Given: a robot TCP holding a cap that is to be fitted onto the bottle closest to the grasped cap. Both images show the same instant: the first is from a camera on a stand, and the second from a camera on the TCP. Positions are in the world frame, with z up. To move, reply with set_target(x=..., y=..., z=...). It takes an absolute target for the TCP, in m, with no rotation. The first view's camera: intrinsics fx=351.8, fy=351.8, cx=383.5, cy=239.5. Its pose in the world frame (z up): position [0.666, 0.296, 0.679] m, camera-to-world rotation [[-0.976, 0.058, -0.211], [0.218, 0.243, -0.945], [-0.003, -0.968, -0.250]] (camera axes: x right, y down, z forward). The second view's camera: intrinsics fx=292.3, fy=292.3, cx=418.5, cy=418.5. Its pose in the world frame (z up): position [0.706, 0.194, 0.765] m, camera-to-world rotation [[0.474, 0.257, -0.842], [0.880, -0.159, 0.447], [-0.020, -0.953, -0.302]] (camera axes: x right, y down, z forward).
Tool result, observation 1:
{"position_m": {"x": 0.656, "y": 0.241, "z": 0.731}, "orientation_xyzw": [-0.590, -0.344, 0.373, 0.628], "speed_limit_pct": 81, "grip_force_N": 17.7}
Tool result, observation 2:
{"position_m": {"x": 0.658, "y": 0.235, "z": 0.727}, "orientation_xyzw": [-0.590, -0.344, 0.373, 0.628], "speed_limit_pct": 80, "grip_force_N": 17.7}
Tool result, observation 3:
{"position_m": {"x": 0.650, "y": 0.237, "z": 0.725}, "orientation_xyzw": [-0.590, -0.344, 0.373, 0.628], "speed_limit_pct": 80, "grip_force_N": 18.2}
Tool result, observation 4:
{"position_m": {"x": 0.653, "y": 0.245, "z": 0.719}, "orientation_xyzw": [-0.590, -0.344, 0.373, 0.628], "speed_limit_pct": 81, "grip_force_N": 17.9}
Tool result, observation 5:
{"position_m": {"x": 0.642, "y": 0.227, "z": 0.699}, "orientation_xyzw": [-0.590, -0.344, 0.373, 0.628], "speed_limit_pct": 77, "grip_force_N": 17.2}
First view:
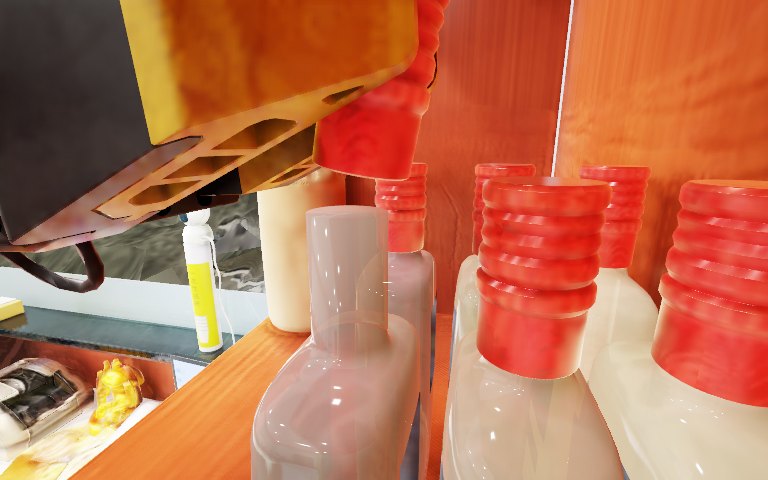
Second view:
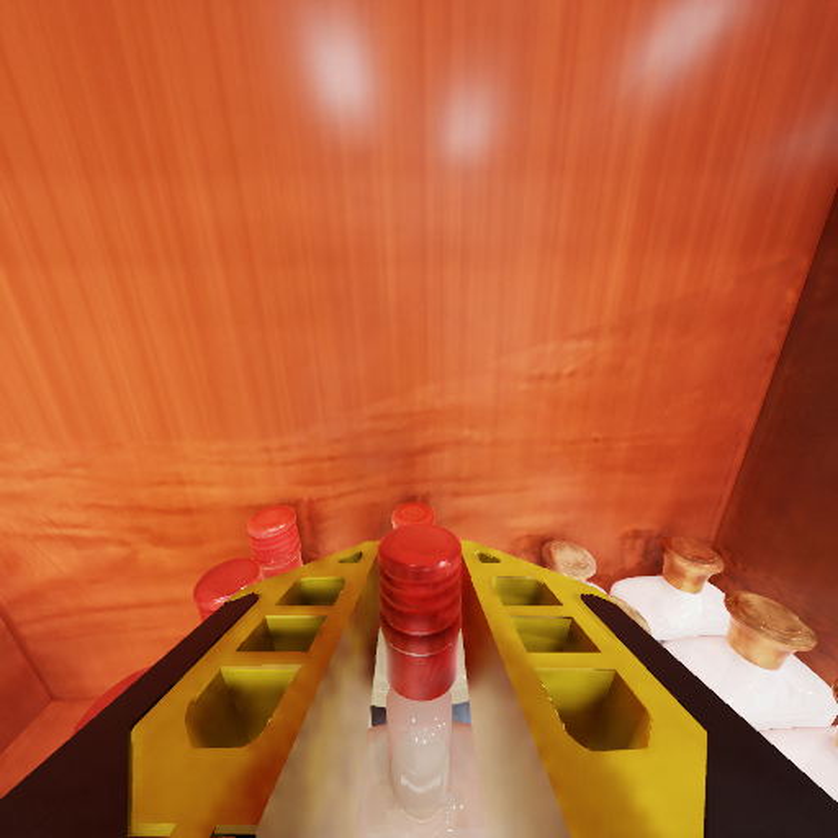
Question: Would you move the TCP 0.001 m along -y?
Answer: set_target(x=0.642, y=0.226, z=0.699)
